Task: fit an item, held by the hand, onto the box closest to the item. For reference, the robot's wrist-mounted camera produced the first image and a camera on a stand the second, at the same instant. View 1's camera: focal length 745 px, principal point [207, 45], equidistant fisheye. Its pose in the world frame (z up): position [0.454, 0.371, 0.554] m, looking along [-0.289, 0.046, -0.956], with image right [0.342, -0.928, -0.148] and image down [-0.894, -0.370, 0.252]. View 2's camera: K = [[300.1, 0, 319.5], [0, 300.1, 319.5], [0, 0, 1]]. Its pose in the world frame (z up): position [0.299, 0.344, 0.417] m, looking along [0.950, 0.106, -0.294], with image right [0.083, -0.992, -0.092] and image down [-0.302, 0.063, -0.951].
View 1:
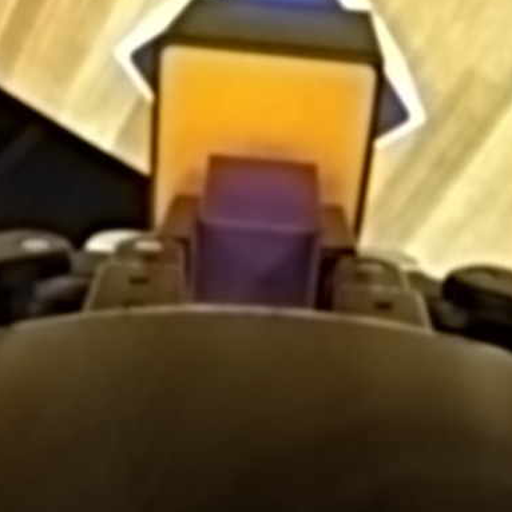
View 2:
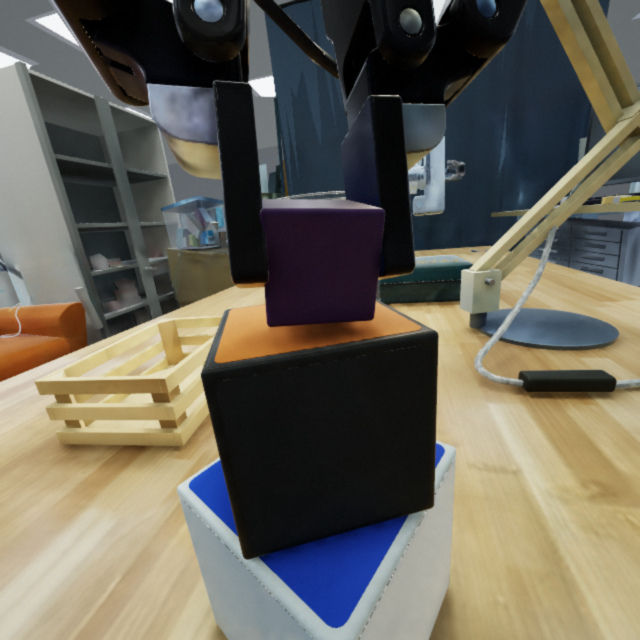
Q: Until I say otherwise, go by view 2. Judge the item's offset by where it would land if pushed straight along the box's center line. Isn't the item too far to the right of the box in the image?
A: Yes
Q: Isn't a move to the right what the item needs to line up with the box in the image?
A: No
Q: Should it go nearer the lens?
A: No
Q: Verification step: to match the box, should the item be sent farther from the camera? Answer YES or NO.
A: YES
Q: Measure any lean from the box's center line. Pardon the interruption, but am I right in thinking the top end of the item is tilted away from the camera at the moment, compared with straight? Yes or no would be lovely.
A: No
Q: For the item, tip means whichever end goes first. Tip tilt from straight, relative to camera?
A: 9° away from the camera.
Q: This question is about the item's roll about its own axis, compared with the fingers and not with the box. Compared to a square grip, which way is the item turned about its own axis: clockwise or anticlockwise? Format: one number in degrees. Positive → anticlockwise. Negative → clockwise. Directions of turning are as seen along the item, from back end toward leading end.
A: -2
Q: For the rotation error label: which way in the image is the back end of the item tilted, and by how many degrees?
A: Right, 6°
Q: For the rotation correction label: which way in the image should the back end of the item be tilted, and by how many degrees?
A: Left, 6°
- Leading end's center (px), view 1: [257, 200]
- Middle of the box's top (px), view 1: [260, 155]
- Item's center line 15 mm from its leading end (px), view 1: [256, 241]
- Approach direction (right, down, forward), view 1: [0.15, -0.25, 0.96]
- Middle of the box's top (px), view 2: [307, 317]
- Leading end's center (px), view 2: [313, 304]
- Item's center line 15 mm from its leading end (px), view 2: [314, 247]
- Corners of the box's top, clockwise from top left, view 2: [223, 308], [362, 289], [441, 330], [198, 371]
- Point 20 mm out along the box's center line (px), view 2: [300, 249]
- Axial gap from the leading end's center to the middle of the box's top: 5.9 mm
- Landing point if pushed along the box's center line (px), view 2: [315, 325]
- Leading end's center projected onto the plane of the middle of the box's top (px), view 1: [260, 189]
